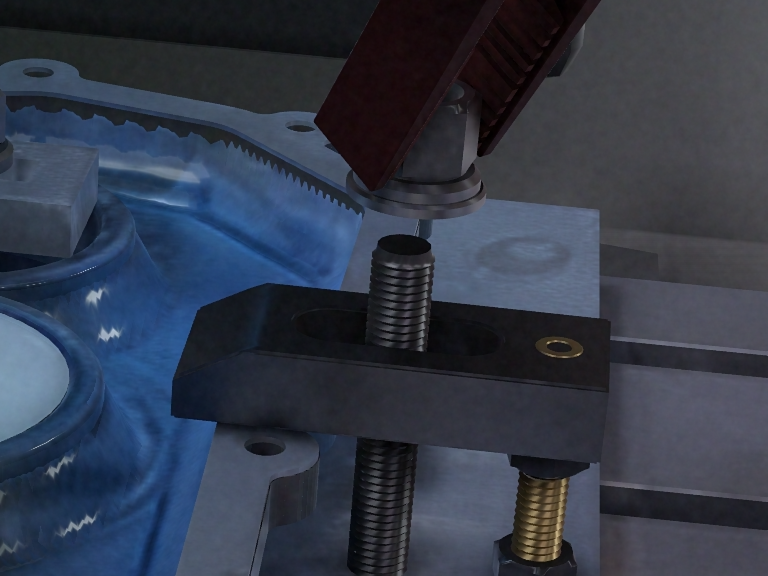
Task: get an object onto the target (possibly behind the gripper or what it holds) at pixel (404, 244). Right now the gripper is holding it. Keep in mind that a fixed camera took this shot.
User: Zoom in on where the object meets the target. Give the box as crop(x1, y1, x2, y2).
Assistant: crop(320, 140, 520, 340)
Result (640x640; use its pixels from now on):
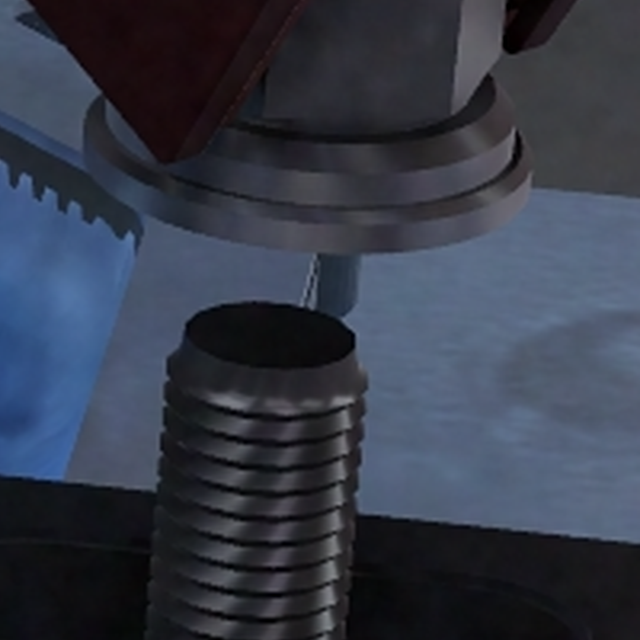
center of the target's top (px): (270, 335)
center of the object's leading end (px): (305, 168)
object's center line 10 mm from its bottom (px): (318, 37)
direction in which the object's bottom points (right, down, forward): [-0.08, 0.91, 0.40]
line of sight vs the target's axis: 67°
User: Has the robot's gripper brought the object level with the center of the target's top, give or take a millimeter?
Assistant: no
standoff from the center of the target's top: 15.5 mm
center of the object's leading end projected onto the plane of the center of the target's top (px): (288, 367)
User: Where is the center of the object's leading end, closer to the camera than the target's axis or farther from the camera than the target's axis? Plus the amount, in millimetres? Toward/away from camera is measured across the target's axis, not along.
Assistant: closer, 5.7 mm
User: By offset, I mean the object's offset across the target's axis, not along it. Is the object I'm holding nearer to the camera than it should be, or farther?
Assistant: It's nearer than it should be.
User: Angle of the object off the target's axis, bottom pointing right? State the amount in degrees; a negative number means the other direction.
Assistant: -1
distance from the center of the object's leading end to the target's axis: 5.9 mm
